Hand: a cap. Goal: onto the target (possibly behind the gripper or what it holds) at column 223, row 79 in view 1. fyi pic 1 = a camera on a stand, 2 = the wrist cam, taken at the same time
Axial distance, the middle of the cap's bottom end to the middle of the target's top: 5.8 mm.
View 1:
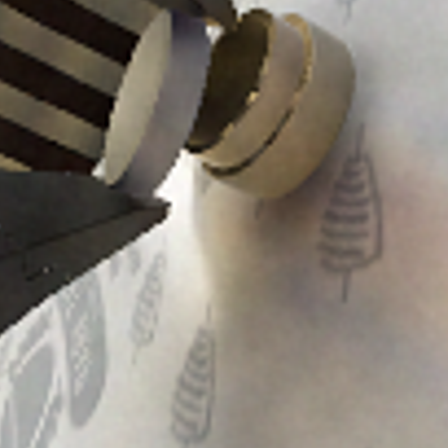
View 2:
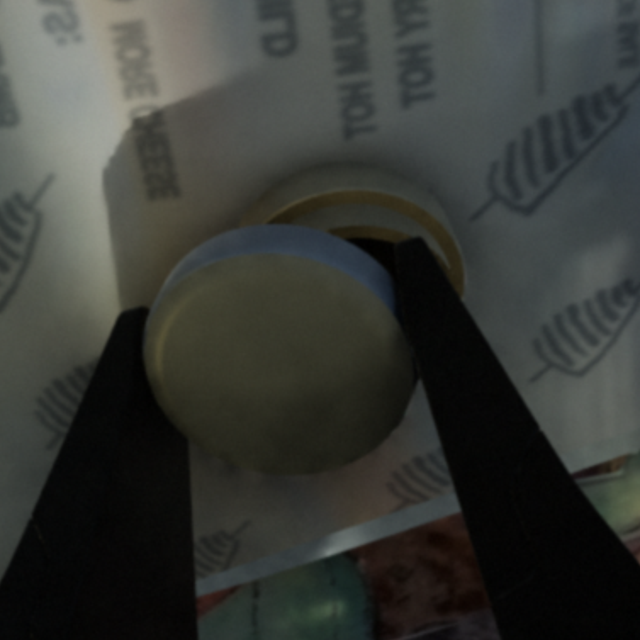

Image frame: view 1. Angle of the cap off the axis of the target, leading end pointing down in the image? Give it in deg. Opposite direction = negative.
-8

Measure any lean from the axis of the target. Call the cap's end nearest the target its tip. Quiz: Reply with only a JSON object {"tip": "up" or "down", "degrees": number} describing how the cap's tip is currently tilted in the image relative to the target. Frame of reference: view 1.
{"tip": "up", "degrees": 8}

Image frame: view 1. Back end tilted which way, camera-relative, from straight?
Away from the camera.

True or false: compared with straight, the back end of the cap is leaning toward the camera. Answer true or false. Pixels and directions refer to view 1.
false

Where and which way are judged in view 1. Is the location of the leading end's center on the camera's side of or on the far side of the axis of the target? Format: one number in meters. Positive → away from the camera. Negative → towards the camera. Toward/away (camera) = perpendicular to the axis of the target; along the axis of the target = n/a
+0.0039

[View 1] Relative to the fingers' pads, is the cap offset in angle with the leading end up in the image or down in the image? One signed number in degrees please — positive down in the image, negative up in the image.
0
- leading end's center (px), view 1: (171, 108)
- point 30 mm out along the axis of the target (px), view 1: (97, 12)
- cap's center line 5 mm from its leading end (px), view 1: (149, 101)
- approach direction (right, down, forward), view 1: [0.85, 0.43, 0.29]
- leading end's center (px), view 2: (283, 342)
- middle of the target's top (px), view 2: (352, 321)
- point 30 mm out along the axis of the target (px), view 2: (380, 458)
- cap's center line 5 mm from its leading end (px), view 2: (279, 361)
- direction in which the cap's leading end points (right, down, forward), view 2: [0.14, -0.53, 0.84]
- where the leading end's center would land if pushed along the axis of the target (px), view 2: (281, 320)
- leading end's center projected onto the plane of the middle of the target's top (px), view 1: (193, 119)
